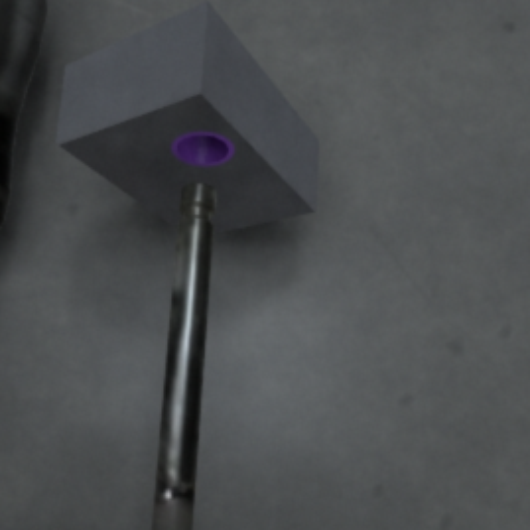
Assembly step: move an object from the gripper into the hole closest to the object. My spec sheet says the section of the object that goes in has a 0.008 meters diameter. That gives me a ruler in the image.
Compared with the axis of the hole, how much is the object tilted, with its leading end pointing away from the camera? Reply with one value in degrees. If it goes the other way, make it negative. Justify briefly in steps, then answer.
If it were straight, the object would be seen about 62° from end-on
It's seen about 59° from end-on
Its tail end leans 62 - 59 = 3° towards the camera, so its leading end points away from the camera
Answer: +3
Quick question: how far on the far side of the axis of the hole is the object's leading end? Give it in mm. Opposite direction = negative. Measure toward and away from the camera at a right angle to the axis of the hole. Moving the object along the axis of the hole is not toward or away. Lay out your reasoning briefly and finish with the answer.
Leading end at (198, 191), hole at (202, 149)
Gap along the axis ≈ 10.0 mm
Pushed straight in, it lands at (201, 150)
Its miss has a component of 1.2 px away from the camera
Scale that way ≈ 2.42 px/mm
Offset = 1.2 / 2.42 = 0.5 mm
Answer: +0.5
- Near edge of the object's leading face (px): (199, 181)
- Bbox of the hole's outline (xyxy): [177, 135, 228, 163]
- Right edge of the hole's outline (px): (228, 151)
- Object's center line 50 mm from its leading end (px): (181, 408)
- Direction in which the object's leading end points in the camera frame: [0.09, -0.96, 0.26]
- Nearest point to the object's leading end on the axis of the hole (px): (199, 190)
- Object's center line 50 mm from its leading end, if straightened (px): (181, 411)
